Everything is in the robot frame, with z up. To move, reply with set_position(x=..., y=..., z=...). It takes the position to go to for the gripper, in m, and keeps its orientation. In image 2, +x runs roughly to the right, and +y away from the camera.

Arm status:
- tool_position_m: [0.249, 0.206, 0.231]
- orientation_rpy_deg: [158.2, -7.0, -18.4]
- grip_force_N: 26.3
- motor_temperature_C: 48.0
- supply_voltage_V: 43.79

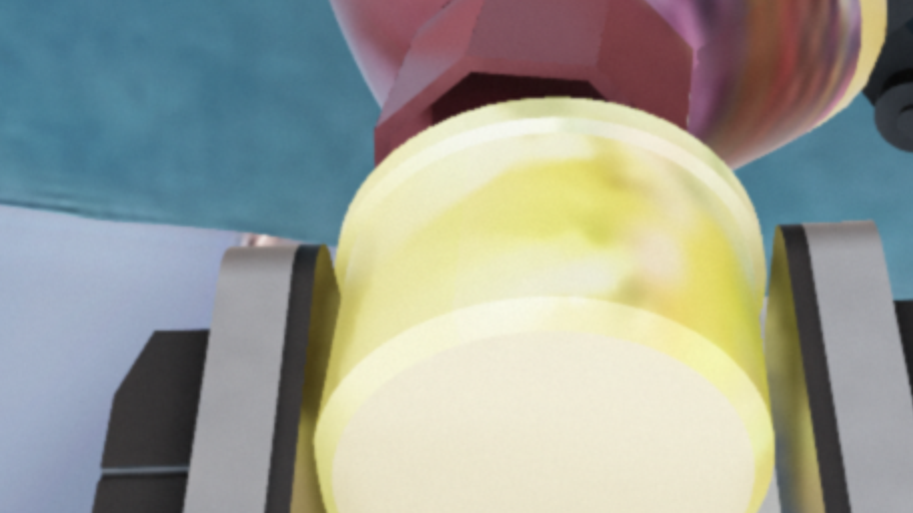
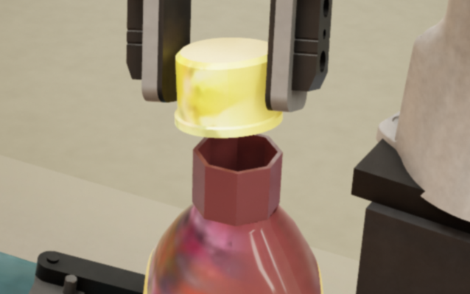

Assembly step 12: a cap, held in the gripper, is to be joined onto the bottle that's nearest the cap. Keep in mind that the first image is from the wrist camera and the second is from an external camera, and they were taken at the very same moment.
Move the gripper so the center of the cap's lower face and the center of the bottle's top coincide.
set_position(x=0.252, y=0.205, z=0.221)
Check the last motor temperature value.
48.0 C
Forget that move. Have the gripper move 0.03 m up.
set_position(x=0.249, y=0.206, z=0.261)
